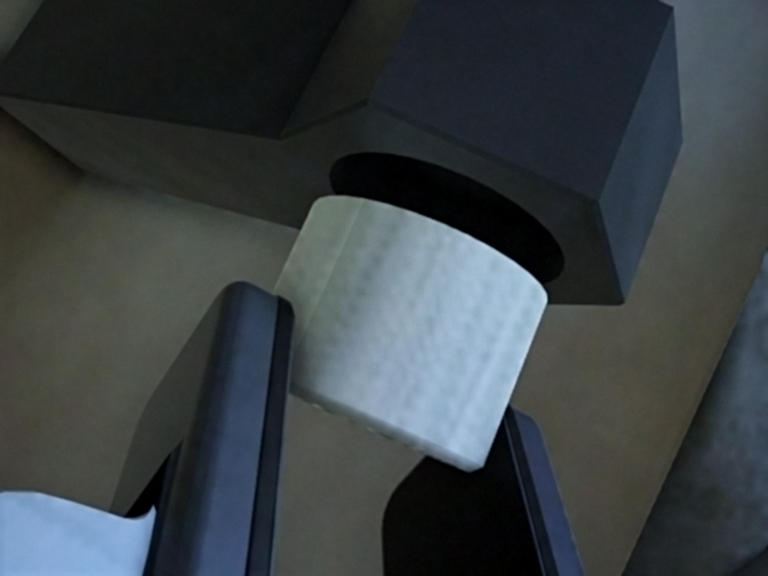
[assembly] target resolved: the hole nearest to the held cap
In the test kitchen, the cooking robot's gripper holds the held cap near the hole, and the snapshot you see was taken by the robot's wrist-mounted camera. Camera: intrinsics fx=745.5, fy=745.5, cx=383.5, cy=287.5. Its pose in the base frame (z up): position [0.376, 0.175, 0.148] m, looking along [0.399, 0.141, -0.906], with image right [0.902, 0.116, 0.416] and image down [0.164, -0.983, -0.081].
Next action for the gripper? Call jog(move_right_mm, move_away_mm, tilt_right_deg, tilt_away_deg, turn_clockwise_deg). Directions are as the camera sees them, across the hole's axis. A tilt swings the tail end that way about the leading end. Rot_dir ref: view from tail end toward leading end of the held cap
jog(0.2, 9.1, -1, -4, 0)
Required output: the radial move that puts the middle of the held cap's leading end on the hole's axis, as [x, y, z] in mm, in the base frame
[3.4, -1.2, -8.4]
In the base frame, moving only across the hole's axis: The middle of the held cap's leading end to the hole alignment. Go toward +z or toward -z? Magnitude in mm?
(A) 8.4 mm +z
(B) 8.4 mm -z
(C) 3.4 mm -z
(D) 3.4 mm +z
B
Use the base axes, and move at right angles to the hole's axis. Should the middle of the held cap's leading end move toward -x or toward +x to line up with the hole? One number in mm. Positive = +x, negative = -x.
3.4
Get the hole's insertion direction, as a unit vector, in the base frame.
[0.32, 0.95, 0.00]
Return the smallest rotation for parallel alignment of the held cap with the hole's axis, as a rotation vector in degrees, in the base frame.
[-4, 1, -3]
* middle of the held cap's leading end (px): x=427, y=257
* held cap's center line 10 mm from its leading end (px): x=389, y=345
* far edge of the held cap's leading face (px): x=416, y=281
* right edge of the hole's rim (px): x=558, y=277
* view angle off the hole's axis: 69°
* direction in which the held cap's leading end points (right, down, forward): [0.39, -0.90, 0.19]
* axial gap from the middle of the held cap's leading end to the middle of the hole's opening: 7.5 mm
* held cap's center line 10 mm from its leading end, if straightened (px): x=388, y=343
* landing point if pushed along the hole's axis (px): x=454, y=196
